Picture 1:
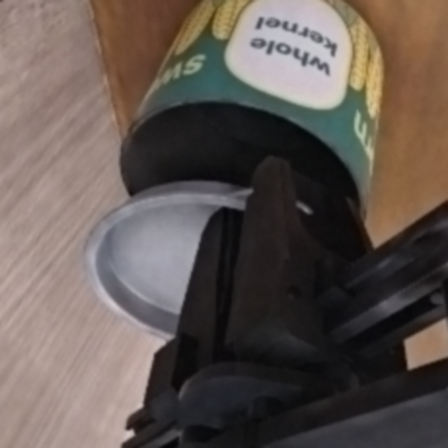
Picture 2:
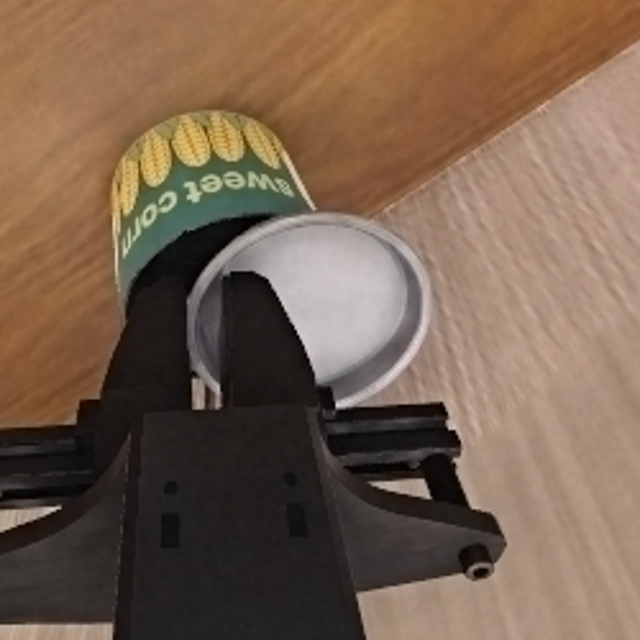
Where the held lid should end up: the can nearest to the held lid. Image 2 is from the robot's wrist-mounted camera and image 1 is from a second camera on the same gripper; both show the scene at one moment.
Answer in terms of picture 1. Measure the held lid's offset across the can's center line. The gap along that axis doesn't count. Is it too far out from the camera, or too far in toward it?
Too far out from the camera, 18.1 mm.
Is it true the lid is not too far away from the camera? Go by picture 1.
No
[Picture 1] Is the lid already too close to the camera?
No
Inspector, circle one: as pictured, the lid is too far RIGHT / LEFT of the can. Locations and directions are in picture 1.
Left
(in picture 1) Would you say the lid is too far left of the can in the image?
Yes
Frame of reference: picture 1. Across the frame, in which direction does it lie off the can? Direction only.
left
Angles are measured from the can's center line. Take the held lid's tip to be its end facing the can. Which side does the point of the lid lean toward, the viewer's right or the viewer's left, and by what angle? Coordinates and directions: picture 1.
The viewer's left, 8.9°
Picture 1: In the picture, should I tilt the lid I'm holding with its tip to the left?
No
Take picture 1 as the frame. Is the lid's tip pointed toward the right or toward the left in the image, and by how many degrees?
Toward the left, 8.9°
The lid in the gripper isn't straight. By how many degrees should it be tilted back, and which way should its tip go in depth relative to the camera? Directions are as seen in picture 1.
4.7°, tip toward the camera
